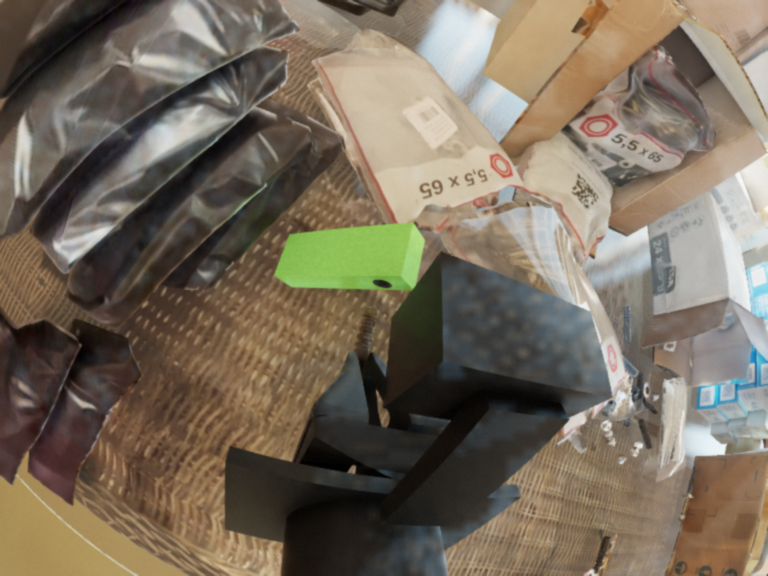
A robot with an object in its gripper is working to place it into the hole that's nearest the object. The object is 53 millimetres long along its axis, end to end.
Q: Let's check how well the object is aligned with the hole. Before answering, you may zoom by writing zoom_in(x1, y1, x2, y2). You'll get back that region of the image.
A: zoom_in(330, 260, 450, 380)
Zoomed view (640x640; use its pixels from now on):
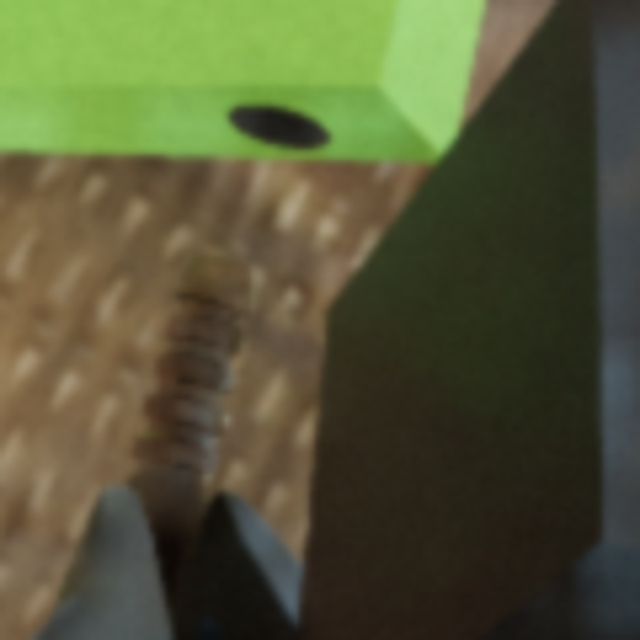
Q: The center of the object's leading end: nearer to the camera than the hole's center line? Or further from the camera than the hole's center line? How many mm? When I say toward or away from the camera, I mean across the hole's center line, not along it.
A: 9.5 mm further
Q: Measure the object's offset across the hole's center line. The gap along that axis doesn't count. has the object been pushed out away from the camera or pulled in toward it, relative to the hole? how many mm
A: pushed out away from the camera, 9.5 mm
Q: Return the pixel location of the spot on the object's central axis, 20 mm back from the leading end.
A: [180, 433]
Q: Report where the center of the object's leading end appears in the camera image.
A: [222, 261]
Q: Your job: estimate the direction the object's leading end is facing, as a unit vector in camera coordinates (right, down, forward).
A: [0.23, -0.94, 0.26]
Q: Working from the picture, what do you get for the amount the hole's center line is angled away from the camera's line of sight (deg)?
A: 69
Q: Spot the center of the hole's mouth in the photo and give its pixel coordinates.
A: [279, 127]
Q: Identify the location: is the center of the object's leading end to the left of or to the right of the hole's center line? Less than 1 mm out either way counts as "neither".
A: left
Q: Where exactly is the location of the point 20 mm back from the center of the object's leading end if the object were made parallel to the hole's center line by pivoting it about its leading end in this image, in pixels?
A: [180, 431]
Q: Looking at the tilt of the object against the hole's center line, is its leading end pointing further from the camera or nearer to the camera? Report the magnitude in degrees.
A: 5° nearer
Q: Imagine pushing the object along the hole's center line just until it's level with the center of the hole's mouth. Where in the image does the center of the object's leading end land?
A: [250, 151]
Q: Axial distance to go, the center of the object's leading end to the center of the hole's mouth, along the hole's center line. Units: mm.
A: 13.6 mm
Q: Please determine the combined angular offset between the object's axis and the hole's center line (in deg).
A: 5
